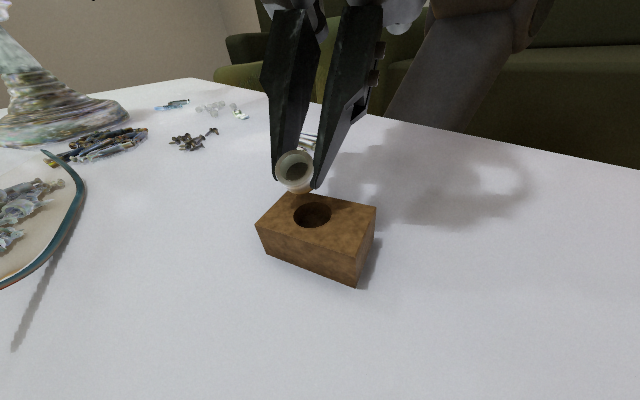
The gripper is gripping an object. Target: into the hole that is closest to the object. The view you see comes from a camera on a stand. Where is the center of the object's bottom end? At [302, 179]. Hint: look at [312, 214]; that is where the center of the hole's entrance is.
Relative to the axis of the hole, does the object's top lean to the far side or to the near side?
Near side
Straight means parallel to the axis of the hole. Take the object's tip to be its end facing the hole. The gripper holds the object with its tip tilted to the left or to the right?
The tip is tilted to the right.
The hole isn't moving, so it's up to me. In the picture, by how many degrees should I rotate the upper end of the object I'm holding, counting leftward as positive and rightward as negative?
-12°
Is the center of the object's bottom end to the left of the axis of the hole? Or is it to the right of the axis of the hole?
Left
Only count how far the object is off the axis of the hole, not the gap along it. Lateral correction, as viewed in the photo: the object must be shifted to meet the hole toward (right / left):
Right
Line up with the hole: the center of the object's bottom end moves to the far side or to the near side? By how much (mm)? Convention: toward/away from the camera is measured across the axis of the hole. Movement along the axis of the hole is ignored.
Near side, 10 mm
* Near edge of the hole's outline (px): [314, 227]
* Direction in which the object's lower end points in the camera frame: [0.20, 0.30, 0.93]
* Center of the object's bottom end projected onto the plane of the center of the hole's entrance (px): [306, 200]
